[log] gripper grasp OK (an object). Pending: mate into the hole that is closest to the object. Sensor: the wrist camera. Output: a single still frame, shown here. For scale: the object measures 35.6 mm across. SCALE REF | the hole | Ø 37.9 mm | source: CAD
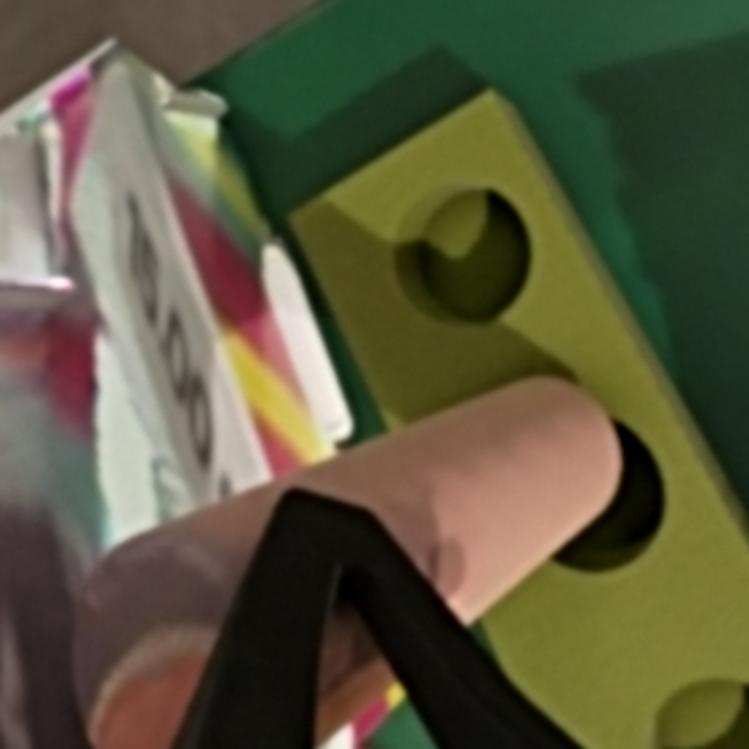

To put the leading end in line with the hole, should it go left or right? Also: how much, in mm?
right, 7.5 mm

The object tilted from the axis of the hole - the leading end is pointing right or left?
right

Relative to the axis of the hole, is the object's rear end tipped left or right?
left

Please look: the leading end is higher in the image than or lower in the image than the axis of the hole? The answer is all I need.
higher

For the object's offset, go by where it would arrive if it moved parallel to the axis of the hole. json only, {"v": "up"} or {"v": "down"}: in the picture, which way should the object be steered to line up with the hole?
{"v": "down"}

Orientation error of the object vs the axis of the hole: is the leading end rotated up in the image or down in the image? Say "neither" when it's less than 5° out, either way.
neither

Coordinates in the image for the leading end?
(550, 450)

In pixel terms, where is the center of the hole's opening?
(585, 491)

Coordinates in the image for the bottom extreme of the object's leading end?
(553, 526)

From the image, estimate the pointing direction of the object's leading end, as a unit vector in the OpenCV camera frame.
[0.48, 0.06, 0.88]

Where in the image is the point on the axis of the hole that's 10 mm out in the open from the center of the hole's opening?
(578, 500)

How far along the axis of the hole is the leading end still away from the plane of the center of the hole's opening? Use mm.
5.2 mm

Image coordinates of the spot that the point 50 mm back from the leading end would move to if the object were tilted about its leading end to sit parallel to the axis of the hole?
(497, 495)

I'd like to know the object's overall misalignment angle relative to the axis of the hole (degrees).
11°
